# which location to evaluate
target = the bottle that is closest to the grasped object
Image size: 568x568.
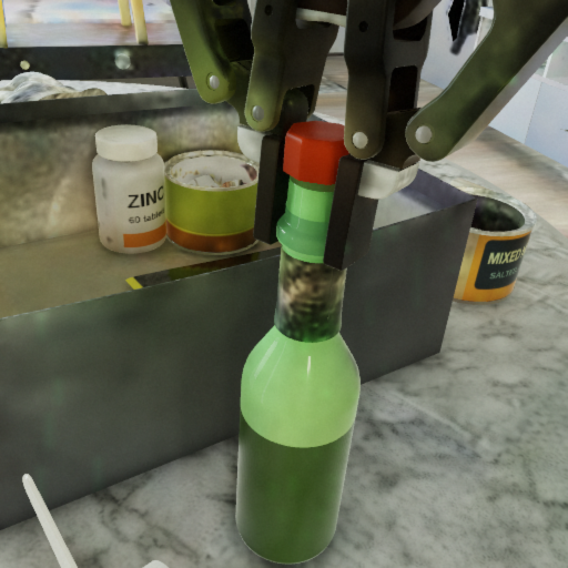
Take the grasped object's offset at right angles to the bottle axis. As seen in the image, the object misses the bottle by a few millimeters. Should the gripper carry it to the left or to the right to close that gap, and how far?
To the right, 1.1 mm

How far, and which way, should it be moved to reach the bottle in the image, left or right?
1.1 mm right
